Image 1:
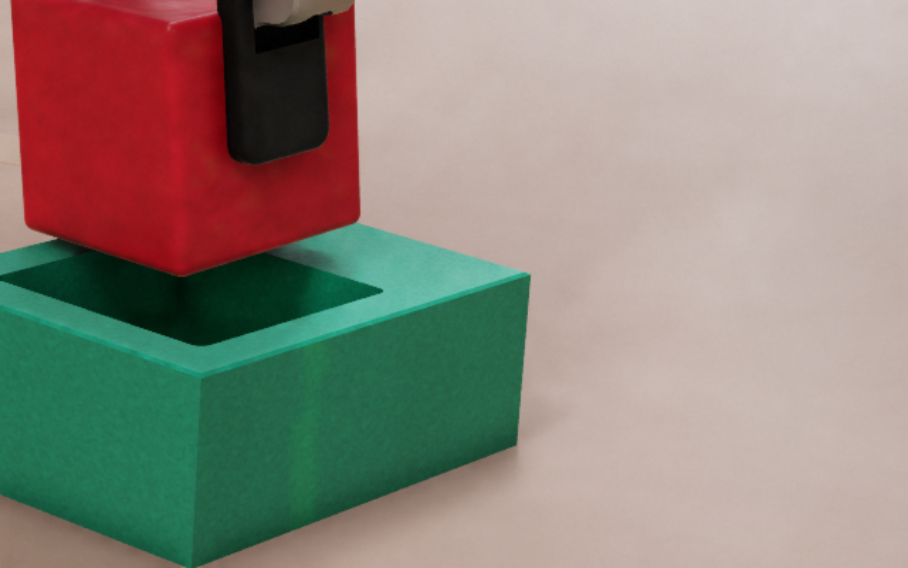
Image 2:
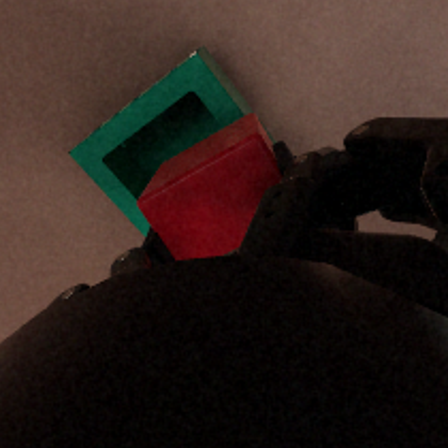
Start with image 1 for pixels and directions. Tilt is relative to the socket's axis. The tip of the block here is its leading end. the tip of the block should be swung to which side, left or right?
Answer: left
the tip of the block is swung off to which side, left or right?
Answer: right
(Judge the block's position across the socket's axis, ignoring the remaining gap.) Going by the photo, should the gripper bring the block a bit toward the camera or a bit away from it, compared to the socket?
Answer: A bit toward the camera, 24 mm.
